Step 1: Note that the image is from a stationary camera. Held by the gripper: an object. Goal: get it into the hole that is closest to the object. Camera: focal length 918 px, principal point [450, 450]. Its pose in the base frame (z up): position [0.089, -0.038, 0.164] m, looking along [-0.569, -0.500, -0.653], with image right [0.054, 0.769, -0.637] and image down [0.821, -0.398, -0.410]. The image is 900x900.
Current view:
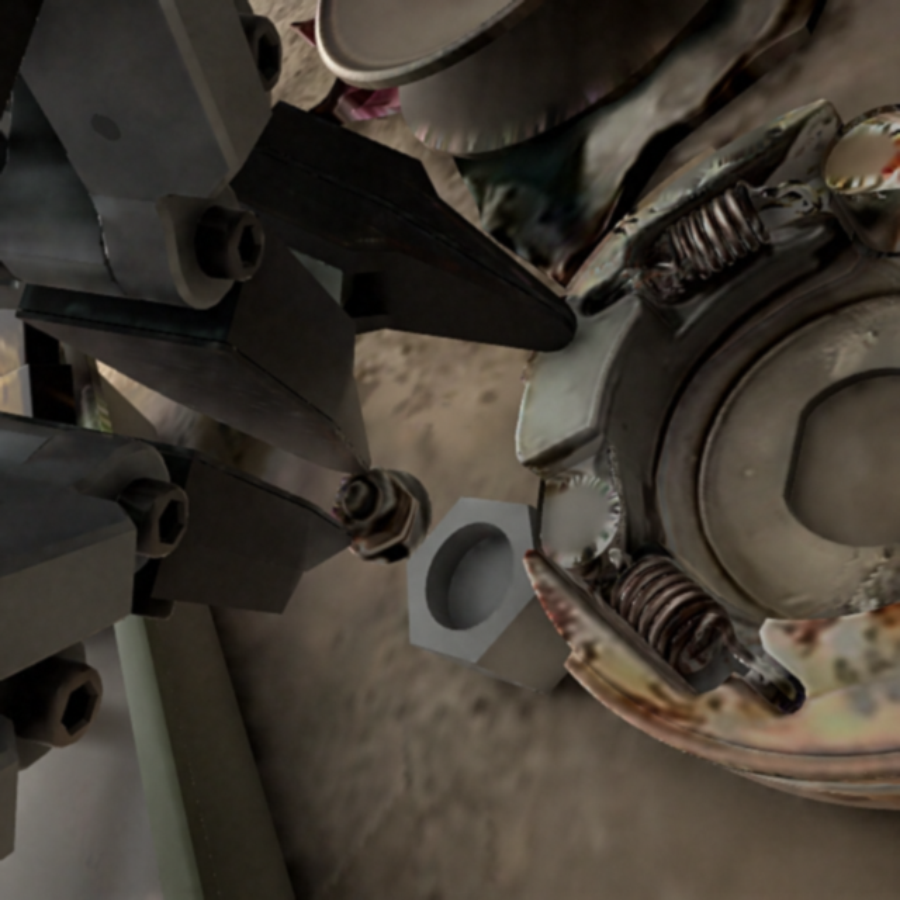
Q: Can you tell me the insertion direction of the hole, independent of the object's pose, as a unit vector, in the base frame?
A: [0.00, 0.00, -1.00]
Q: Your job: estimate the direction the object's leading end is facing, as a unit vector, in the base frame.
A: [-0.23, -0.33, -0.91]
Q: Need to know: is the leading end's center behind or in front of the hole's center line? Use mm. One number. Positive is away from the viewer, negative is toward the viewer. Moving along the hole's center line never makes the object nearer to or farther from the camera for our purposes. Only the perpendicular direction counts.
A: -1.7
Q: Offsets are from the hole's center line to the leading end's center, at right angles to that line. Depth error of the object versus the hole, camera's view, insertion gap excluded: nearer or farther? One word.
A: nearer
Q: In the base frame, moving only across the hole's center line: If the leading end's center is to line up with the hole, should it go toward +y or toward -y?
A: -y
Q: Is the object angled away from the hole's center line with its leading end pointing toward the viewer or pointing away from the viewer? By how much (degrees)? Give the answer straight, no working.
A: Away, 23.9°
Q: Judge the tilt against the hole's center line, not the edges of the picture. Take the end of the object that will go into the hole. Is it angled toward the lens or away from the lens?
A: Away from the lens
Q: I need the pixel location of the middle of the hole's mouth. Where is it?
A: [468, 575]
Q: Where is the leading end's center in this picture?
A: [387, 517]
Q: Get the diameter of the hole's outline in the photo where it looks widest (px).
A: 114 px
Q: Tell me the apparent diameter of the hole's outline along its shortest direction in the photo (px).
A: 81 px
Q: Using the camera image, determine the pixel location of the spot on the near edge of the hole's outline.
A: [505, 595]
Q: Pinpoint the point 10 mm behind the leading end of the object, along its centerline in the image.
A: [360, 499]
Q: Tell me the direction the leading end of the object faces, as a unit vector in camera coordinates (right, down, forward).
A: [0.31, 0.32, 0.90]
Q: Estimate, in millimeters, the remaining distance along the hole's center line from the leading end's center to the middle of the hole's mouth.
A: 22.6 mm
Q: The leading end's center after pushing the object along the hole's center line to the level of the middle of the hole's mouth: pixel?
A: [480, 566]
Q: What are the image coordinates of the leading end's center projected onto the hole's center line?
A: [374, 526]
